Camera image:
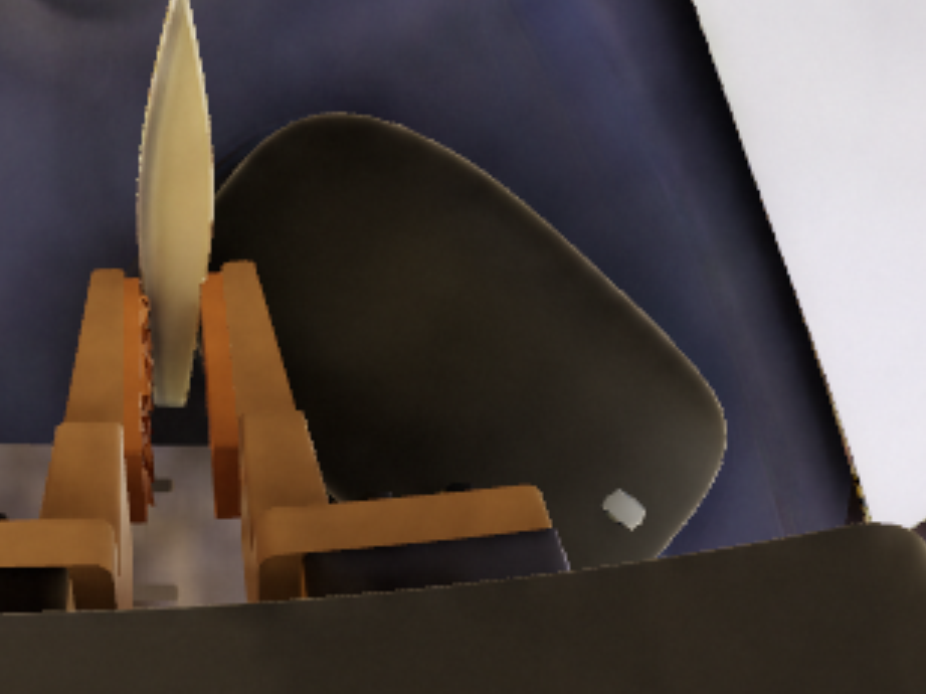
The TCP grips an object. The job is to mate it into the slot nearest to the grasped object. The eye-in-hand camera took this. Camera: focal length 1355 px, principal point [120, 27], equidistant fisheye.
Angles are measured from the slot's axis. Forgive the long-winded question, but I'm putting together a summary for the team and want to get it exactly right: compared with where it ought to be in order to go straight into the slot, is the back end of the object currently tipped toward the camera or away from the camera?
Toward
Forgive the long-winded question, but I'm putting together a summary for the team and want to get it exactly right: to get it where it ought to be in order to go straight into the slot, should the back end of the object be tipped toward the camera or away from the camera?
Away
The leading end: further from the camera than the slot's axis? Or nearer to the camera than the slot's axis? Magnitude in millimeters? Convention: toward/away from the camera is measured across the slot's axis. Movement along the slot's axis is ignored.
2.1 mm further
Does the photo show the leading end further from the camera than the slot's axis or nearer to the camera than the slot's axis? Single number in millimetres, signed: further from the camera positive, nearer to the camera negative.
2.1
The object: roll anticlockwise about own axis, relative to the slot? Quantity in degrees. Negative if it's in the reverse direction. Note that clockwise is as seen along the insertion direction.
-1.2
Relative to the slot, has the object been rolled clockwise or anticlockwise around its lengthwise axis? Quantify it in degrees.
1.2 degrees clockwise
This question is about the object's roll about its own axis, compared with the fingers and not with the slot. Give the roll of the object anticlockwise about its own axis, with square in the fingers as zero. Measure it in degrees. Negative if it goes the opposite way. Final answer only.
-1.5
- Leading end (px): [170, 402]
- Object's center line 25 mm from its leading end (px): [173, 261]
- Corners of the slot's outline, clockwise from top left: [114, 478], [174, 478], [174, 492], [114, 492]
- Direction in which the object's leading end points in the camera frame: [0.00, 0.89, 0.45]
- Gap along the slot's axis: 13.8 mm
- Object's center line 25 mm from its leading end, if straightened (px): [173, 251]
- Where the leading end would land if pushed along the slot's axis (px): [168, 476]
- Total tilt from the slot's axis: 5.6 degrees
